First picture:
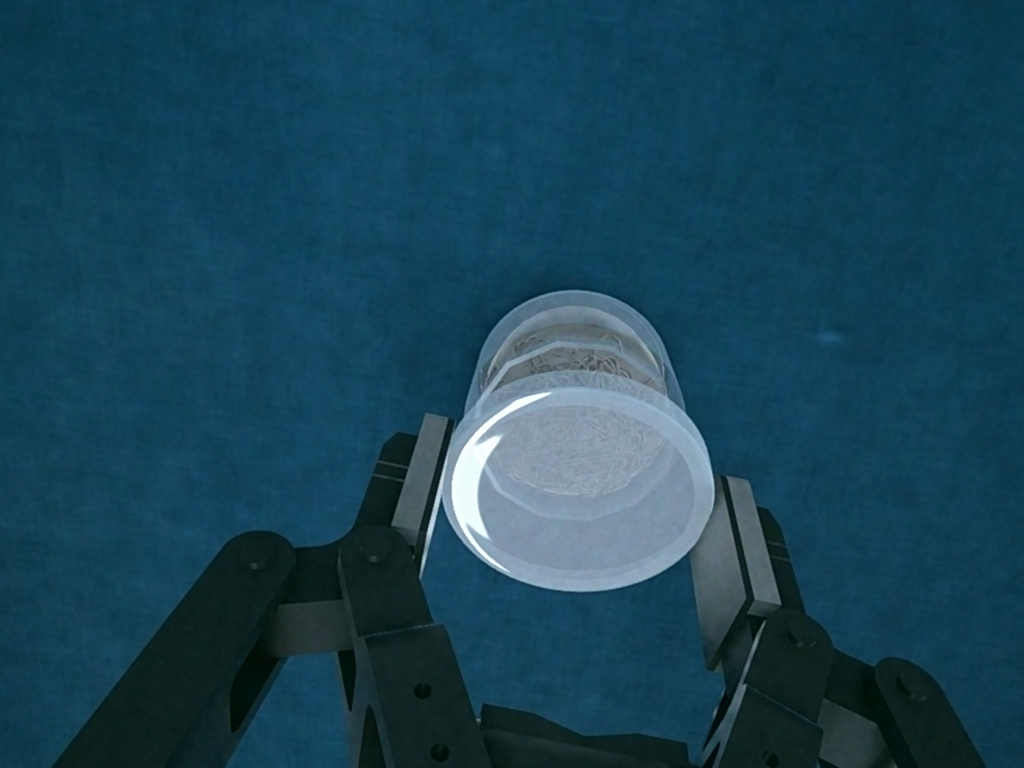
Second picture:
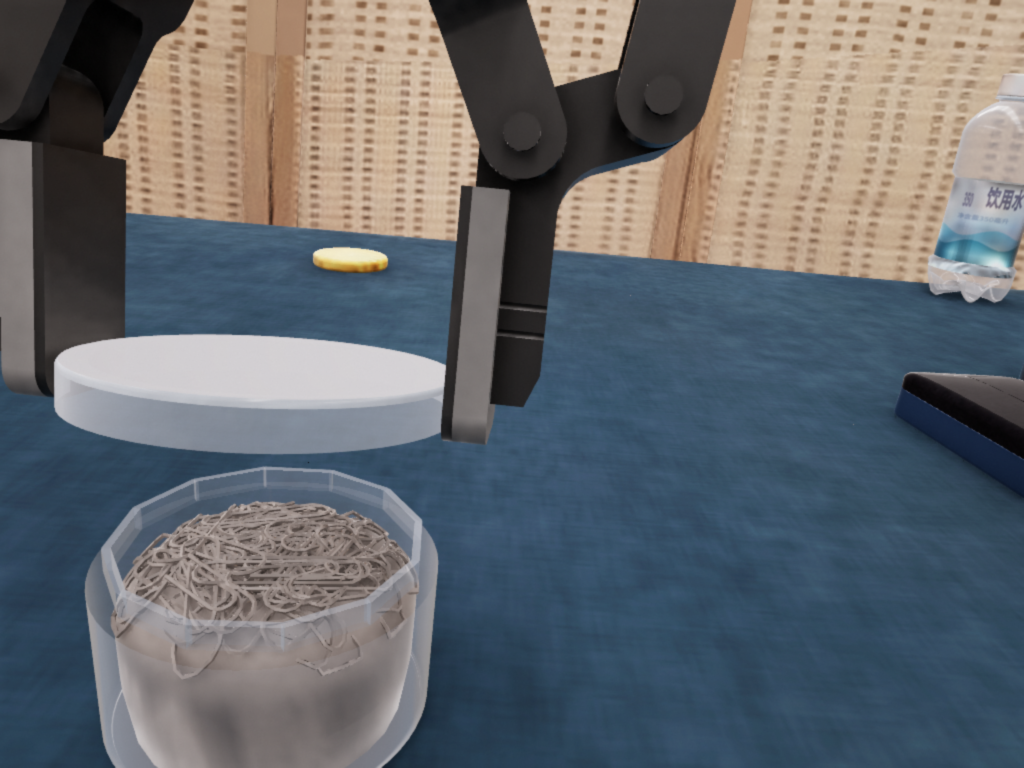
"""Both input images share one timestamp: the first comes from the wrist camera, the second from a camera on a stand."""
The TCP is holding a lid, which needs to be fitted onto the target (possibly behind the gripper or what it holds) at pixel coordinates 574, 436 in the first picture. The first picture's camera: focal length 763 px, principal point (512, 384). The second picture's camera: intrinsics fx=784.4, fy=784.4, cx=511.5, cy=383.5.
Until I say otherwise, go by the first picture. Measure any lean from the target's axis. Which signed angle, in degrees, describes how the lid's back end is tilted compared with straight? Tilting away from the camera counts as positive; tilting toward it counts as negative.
+9°
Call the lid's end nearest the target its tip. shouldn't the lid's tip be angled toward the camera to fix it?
no
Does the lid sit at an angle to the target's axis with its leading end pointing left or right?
Right
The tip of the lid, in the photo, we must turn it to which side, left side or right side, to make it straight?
left
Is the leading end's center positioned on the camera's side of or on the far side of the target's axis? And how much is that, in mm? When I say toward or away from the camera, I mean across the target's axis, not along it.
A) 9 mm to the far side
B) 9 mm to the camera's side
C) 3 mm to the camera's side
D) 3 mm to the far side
C
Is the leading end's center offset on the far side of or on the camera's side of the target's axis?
Camera's side
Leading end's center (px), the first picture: (575, 479)
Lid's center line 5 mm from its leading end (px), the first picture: (575, 494)
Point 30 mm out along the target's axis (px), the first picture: (576, 500)
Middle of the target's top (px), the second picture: (272, 533)
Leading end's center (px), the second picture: (269, 403)
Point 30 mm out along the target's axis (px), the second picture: (270, 372)
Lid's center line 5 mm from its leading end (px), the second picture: (270, 373)
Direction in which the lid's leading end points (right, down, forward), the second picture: [-0.09, 0.98, 0.17]
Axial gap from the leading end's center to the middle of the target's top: 26 mm
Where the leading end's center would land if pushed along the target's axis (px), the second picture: (270, 541)
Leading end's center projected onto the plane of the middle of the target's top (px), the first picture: (574, 427)
